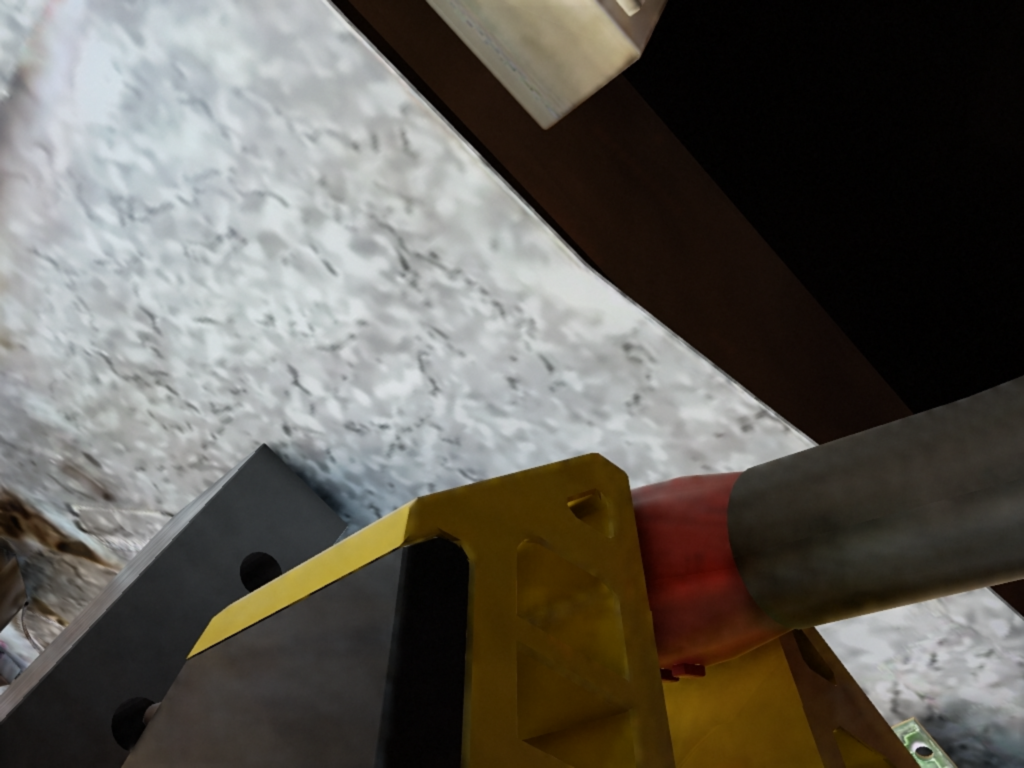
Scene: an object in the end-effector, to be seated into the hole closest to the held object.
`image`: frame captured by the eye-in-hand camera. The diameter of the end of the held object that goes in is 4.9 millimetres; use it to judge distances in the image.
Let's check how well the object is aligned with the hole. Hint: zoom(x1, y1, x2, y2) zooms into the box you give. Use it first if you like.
zoom(100, 668, 200, 768)
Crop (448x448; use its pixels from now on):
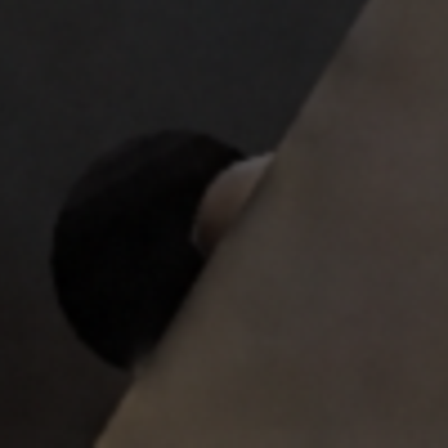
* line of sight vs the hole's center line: 25 degrees
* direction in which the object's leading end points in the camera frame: [-0.64, 0.33, 0.70]
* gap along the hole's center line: 0.23 cm
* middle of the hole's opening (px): (172, 253)
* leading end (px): (190, 239)
